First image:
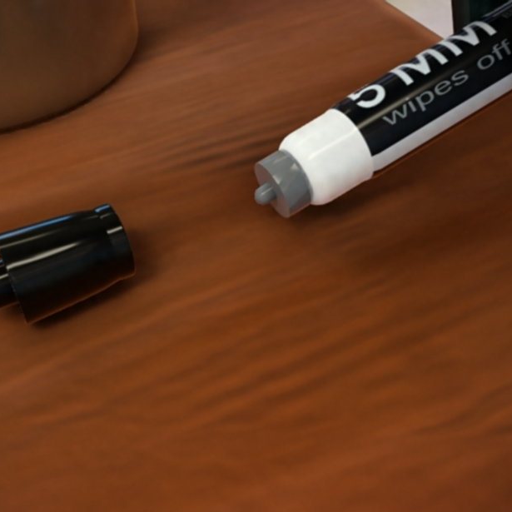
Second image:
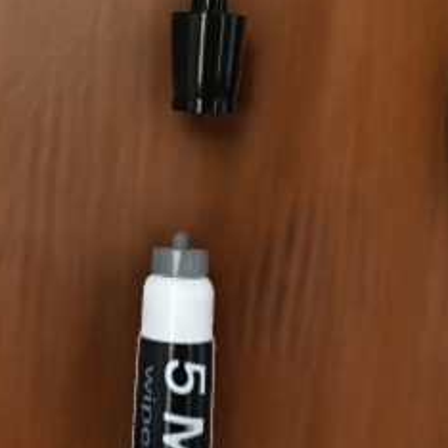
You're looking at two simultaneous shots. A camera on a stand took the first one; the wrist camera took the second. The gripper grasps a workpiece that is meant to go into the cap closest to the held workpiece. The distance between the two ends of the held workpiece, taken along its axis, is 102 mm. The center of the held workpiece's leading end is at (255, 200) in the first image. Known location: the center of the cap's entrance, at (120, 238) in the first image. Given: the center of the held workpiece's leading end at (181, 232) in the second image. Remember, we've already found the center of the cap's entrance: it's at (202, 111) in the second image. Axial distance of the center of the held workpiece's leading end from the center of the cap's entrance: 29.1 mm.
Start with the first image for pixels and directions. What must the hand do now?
Swing the workpiece's rear end 10 degrees down in the image and 9 degrees away from the camera, pivoting on its leading end. Shift the workpiece 2.3 mm up in the image and 2.3 mm away from the camera. Then push it straight in.
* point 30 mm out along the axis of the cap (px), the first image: (251, 189)
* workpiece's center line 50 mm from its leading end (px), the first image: (454, 81)
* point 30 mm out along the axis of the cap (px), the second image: (194, 237)
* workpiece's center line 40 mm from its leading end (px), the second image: (173, 418)
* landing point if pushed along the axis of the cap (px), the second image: (189, 110)
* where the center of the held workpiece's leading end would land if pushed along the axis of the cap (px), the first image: (126, 249)
